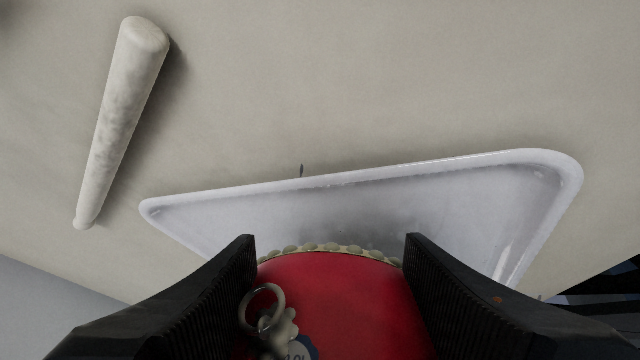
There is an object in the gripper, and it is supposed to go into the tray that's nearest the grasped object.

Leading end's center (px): (336, 287)
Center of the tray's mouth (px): (338, 259)
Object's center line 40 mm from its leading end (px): (331, 355)
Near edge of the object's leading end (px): (340, 242)
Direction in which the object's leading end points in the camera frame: [0.12, -0.66, 0.74]
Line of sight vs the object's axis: 64.2 deg
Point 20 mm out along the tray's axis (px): (335, 285)
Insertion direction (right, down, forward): [0.12, -0.77, 0.63]
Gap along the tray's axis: 25.6 mm
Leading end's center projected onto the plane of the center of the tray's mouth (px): (339, 251)
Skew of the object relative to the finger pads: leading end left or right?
Right
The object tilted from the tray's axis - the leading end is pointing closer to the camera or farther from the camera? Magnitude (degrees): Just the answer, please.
Farther, 9.2 deg
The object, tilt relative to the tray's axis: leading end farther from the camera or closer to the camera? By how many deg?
Farther, 9.2 deg
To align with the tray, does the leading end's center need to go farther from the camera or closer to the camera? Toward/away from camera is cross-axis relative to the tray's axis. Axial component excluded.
Farther
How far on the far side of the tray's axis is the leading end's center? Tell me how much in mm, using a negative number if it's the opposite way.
-14.5
